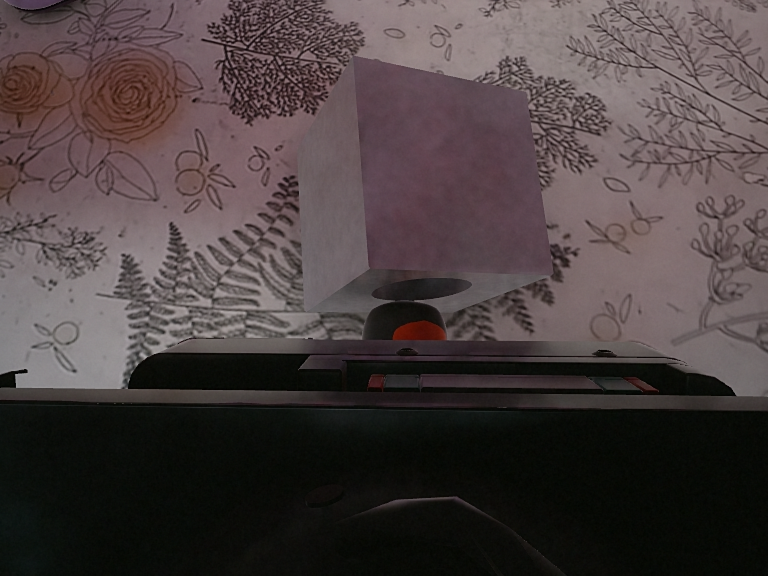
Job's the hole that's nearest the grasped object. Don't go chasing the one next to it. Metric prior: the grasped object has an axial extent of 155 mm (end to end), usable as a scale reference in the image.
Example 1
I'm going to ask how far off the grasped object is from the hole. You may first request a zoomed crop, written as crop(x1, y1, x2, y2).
crop(290, 170, 540, 420)
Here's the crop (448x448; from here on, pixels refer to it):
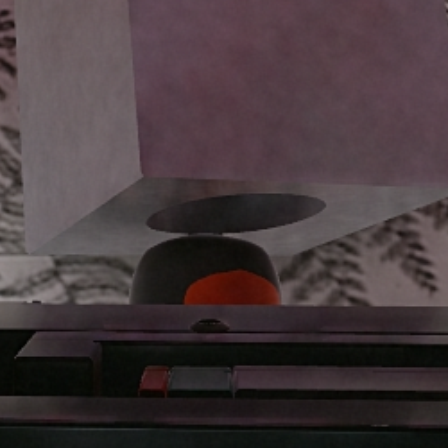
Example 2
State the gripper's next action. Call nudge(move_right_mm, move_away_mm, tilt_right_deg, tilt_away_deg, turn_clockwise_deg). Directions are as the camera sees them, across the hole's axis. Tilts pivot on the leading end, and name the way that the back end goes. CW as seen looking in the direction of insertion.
nudge(4.9, -2.4, 4, 2, 0)
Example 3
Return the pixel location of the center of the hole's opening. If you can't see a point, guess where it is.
(235, 215)
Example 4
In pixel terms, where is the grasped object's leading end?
(204, 238)
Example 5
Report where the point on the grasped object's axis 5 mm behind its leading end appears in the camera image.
(204, 270)
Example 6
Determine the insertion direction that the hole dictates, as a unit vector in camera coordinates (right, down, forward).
[-0.08, -0.97, 0.22]
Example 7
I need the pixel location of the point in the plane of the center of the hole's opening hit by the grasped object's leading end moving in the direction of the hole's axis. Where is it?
(202, 221)
